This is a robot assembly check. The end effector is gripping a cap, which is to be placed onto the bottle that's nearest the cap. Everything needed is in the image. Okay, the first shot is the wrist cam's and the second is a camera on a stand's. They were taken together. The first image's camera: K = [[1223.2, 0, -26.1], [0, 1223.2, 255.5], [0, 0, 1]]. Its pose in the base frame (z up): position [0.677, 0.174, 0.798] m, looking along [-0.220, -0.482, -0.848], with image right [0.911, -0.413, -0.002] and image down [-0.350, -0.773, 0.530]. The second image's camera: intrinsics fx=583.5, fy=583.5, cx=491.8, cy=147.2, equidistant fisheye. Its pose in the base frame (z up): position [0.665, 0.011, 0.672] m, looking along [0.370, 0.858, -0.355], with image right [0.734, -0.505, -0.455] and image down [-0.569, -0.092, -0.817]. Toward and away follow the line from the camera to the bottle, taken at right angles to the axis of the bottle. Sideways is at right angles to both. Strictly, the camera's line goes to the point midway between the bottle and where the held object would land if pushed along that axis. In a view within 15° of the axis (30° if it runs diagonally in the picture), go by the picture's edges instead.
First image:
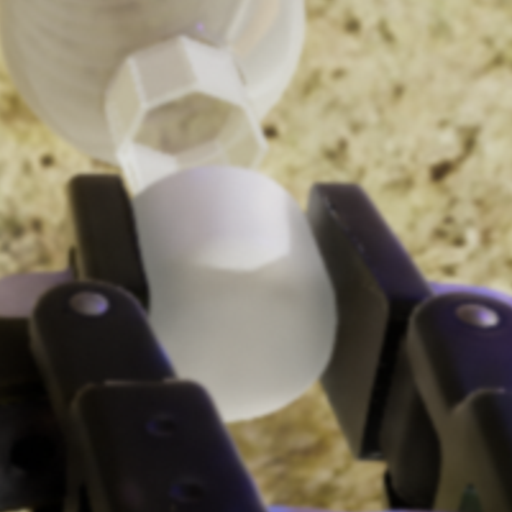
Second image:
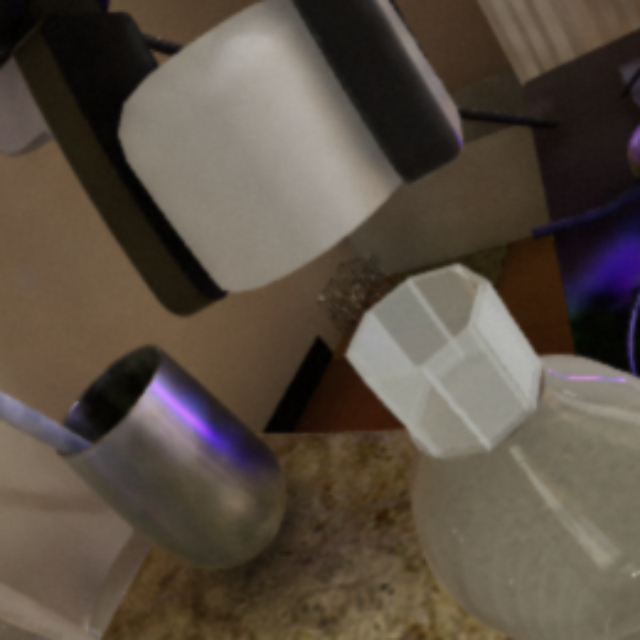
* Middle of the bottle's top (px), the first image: x=192, y=152
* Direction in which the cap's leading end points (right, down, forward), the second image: [0.47, 0.81, 0.34]
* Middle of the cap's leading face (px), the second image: x=313, y=211
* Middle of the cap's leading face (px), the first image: x=207, y=254
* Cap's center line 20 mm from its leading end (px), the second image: x=216, y=67
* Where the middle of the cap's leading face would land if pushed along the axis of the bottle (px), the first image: x=184, y=178

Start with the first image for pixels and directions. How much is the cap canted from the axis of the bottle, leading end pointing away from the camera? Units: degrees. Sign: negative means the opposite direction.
+0.9

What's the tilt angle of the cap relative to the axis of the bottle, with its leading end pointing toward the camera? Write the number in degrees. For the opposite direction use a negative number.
-0.9
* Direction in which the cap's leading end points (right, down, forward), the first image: [0.02, -0.52, 0.85]
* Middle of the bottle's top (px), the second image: x=414, y=319

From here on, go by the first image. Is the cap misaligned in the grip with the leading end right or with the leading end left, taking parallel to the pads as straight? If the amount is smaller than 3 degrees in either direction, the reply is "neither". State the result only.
neither
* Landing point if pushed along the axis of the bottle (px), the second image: x=410, y=342
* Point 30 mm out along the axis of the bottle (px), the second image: x=289, y=142
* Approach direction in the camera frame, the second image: [0.45, 0.82, 0.35]

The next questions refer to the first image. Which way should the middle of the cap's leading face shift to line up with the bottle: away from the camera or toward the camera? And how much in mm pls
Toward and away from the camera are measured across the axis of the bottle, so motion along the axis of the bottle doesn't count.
Toward, 4.1 mm

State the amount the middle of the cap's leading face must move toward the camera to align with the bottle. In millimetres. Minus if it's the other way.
+4.1
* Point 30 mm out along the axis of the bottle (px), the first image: x=226, y=255
